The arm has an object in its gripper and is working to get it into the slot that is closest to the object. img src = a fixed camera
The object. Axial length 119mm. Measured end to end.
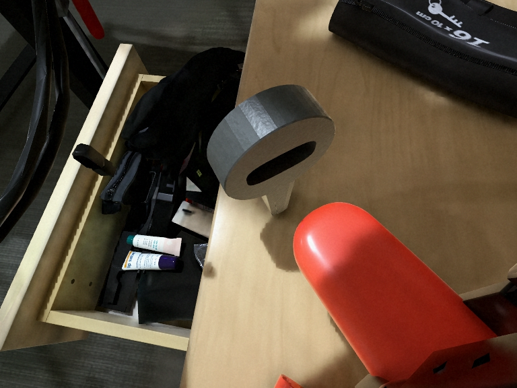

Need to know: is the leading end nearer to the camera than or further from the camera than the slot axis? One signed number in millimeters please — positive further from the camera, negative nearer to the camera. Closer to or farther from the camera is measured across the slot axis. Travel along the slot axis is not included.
1.3
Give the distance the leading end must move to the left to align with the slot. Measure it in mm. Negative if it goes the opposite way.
-1.3
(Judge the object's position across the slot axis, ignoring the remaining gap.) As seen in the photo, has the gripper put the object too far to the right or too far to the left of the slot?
It has put it too far to the left.
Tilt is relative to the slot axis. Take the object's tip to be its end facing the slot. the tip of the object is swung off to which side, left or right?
left
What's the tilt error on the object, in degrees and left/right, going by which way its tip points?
7° left
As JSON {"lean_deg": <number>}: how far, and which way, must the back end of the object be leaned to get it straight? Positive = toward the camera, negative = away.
{"lean_deg": -5}
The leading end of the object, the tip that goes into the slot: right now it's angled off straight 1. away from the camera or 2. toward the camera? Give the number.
1
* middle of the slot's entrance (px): (281, 163)
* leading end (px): (311, 214)
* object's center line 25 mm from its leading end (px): (351, 261)
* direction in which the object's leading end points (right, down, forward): [-0.55, -0.71, 0.45]
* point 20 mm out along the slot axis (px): (305, 199)
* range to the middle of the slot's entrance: 13.6 cm
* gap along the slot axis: 26.8 mm
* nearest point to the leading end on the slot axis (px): (313, 212)
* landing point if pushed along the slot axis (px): (280, 166)
